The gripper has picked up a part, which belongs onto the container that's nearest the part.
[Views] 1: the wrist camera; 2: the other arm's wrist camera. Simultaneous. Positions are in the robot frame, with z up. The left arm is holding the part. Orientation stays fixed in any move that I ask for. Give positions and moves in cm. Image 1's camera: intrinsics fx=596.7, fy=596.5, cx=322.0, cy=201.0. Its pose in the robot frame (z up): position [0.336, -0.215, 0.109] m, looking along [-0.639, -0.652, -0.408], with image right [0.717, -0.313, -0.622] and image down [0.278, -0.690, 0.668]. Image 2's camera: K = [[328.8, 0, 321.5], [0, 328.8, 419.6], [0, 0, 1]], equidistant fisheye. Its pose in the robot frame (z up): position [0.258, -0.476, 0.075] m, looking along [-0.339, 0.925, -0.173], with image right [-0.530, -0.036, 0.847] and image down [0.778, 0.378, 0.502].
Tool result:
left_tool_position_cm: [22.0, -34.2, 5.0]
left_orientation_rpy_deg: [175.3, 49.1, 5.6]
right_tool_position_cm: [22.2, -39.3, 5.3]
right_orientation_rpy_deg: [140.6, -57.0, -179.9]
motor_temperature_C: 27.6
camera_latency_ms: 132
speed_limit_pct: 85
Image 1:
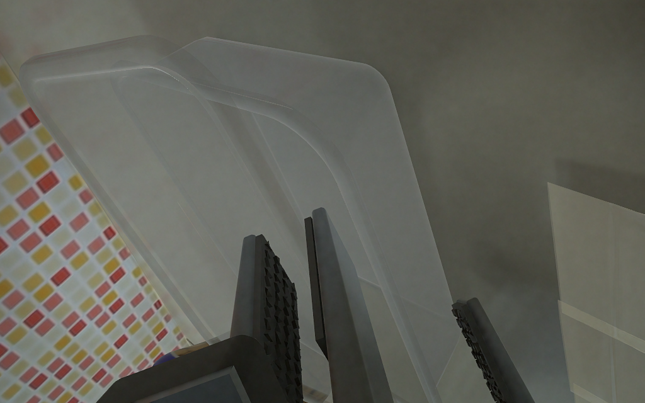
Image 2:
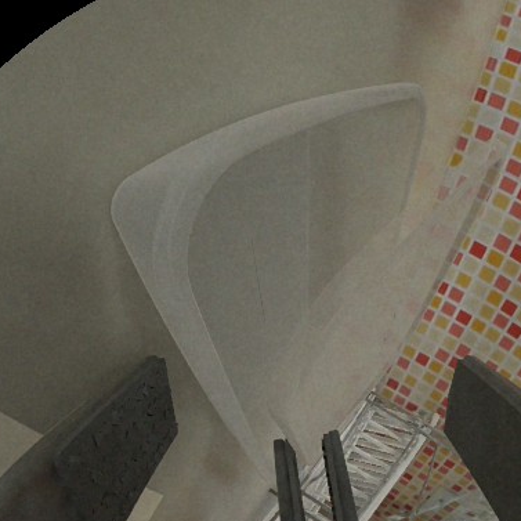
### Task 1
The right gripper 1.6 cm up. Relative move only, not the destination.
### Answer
[0.0, 0.0, 1.6]
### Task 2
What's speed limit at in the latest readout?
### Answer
85%
